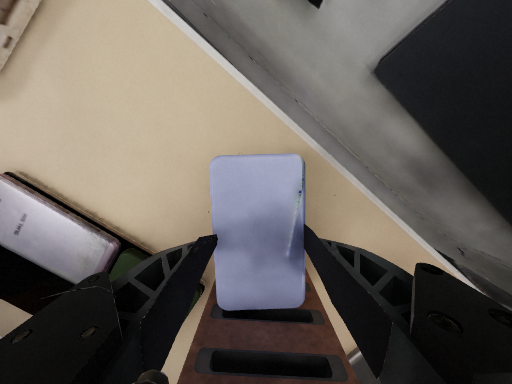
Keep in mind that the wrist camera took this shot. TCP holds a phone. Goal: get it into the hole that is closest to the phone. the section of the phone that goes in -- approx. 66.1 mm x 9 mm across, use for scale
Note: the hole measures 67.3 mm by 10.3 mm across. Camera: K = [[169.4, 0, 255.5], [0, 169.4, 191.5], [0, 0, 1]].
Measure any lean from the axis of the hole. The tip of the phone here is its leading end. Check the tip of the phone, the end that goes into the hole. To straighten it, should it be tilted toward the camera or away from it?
Away from it
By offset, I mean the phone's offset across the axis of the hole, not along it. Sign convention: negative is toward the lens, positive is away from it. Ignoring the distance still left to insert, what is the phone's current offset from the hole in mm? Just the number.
3.6
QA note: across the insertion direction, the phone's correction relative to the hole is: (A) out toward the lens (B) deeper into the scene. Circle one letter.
A
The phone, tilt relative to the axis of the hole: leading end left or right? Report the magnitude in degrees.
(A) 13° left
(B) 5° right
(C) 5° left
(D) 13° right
B
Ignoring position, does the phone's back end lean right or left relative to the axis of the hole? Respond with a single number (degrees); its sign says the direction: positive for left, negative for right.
5
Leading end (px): (261, 306)
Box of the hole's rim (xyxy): [221, 306, 313, 322]
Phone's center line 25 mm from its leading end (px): (260, 275)
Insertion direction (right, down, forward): [-0.06, 0.98, 0.17]
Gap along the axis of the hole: 2.3 mm
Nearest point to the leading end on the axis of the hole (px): (267, 311)
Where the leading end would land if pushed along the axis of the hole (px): (260, 309)
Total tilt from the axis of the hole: 6°
